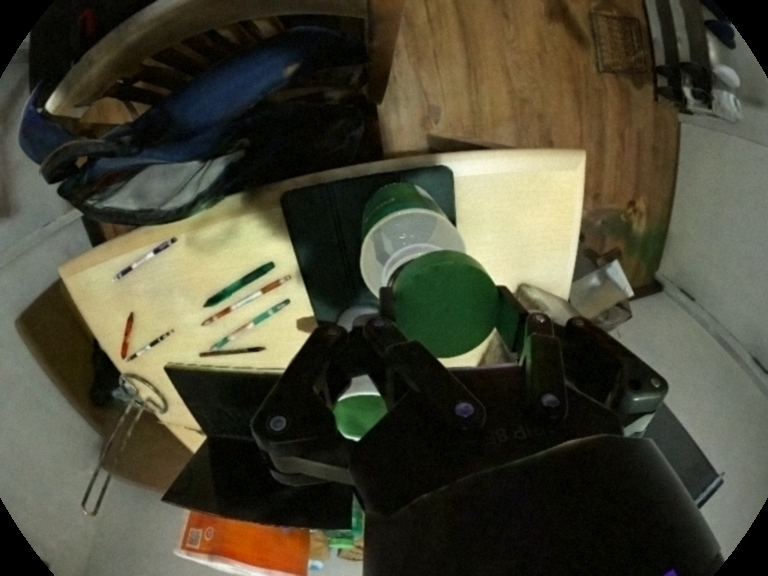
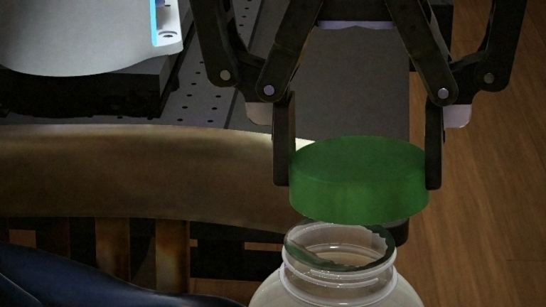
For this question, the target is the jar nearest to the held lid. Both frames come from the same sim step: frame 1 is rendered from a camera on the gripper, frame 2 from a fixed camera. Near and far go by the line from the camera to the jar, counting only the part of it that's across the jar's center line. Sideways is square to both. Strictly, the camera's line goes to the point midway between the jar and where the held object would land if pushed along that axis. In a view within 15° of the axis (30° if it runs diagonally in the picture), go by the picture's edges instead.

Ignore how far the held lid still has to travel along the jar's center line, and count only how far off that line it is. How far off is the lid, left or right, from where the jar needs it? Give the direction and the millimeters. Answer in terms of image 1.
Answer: 9 mm right
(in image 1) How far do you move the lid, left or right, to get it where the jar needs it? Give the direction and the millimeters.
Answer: 9 mm left
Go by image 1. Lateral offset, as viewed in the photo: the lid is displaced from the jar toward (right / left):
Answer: Right
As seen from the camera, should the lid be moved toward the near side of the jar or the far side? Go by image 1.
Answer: far
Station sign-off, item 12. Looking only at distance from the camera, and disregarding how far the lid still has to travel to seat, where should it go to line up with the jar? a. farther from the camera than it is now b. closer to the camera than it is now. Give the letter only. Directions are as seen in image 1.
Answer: a
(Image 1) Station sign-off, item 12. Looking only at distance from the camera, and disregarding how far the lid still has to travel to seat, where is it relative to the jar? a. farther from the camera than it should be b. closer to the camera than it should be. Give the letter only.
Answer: b
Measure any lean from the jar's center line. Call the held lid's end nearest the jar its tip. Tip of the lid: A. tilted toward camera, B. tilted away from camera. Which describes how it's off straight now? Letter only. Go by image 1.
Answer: B
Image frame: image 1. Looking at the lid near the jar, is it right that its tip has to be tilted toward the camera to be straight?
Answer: Yes
